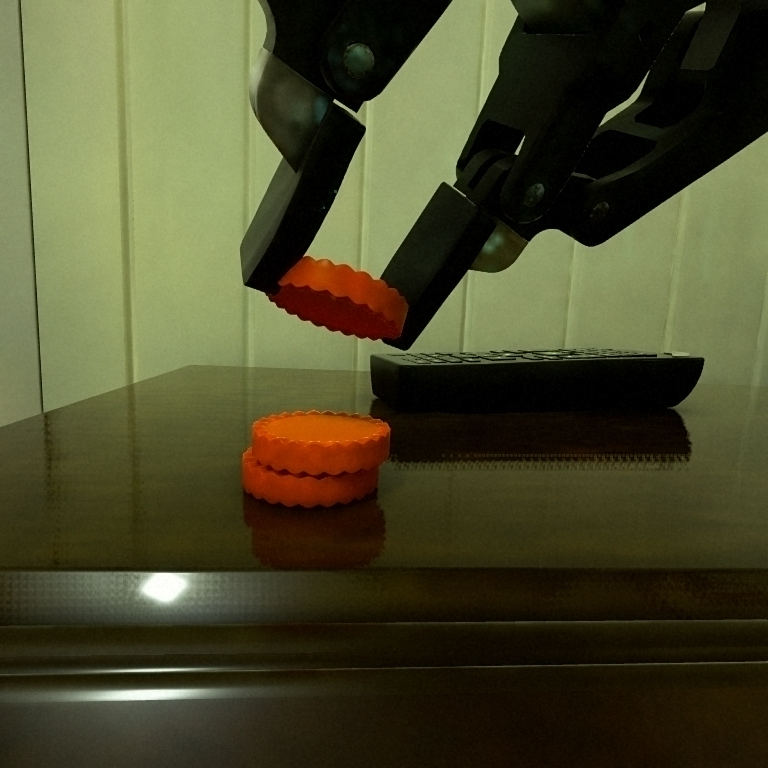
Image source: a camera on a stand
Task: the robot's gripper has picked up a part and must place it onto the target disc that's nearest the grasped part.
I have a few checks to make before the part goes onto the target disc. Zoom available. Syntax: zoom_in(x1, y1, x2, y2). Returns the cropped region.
zoom_in(180, 240, 460, 520)
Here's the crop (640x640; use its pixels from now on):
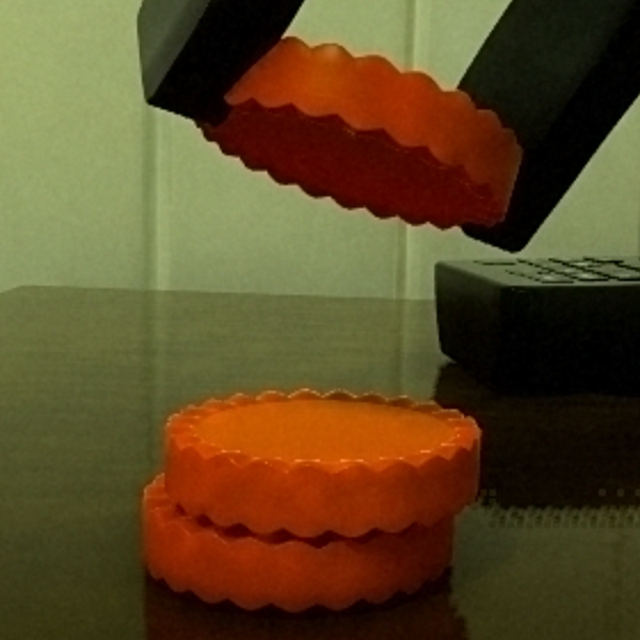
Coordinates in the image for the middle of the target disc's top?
(325,421)
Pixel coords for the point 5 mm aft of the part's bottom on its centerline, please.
(364,129)
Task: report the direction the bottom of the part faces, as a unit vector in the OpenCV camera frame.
[-0.27, 0.95, -0.14]
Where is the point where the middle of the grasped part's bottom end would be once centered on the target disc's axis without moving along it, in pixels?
(332,175)
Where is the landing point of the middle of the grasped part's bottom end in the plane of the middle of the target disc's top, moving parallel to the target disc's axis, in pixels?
(343,421)
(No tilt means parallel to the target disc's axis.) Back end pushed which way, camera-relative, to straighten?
Toward the camera.
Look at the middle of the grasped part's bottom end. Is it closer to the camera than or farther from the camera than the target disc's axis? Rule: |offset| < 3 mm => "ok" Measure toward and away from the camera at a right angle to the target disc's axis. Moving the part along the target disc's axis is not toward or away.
ok
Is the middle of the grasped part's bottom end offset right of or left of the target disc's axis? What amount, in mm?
right, 1.7 mm
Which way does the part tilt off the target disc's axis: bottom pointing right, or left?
left
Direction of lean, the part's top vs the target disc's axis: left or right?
right
